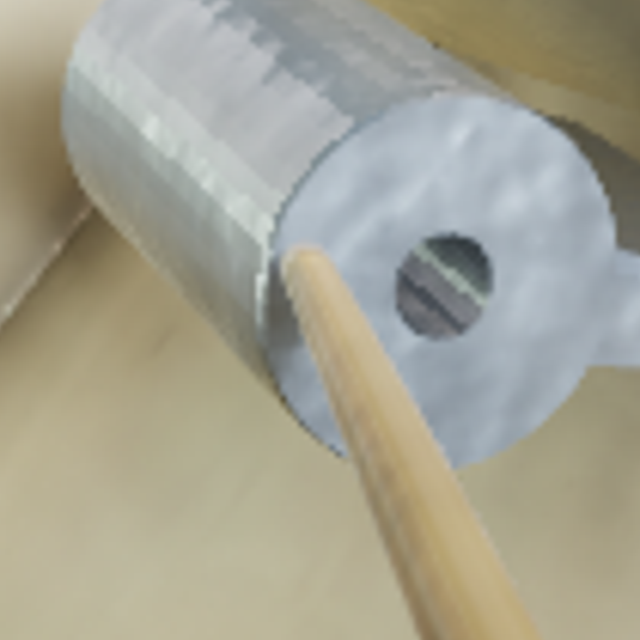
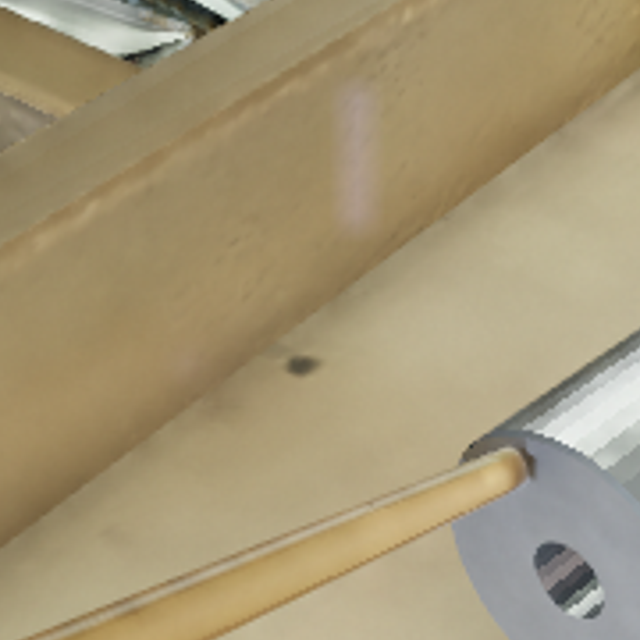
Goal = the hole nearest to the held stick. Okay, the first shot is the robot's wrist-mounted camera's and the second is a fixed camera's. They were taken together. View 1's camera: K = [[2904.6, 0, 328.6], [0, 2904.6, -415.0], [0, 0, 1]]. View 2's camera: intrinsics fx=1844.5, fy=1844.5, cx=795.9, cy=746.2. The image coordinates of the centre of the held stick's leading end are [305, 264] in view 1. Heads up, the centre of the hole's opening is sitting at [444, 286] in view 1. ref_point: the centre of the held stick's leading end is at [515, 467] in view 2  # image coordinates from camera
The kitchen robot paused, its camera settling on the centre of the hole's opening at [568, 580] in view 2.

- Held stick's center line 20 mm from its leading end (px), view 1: [371, 406]
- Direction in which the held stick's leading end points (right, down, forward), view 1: [-0.20, -0.19, 0.96]
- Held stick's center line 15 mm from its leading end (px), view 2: [347, 540]
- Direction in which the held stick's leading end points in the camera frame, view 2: [0.70, -0.43, 0.56]
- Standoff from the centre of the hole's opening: 1 mm
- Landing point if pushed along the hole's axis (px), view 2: [523, 461]
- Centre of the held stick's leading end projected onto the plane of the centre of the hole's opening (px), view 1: [300, 260]
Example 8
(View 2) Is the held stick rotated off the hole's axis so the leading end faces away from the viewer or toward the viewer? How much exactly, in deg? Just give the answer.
3° toward
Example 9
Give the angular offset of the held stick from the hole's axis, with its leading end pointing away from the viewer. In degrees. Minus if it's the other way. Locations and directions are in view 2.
-3
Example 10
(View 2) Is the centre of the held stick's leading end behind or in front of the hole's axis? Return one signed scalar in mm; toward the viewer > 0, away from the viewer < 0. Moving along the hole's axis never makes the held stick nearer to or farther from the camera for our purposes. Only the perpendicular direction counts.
5
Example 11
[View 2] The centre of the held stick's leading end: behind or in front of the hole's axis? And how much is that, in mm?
5 mm in front
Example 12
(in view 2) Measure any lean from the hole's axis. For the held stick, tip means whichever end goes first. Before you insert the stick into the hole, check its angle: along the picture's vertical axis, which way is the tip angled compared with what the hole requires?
Down
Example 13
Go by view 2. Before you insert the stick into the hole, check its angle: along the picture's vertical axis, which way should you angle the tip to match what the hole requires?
Up
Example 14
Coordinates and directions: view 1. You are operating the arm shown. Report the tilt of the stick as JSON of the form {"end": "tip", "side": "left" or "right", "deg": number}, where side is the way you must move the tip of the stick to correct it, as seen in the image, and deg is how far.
{"end": "tip", "side": "left", "deg": 9}
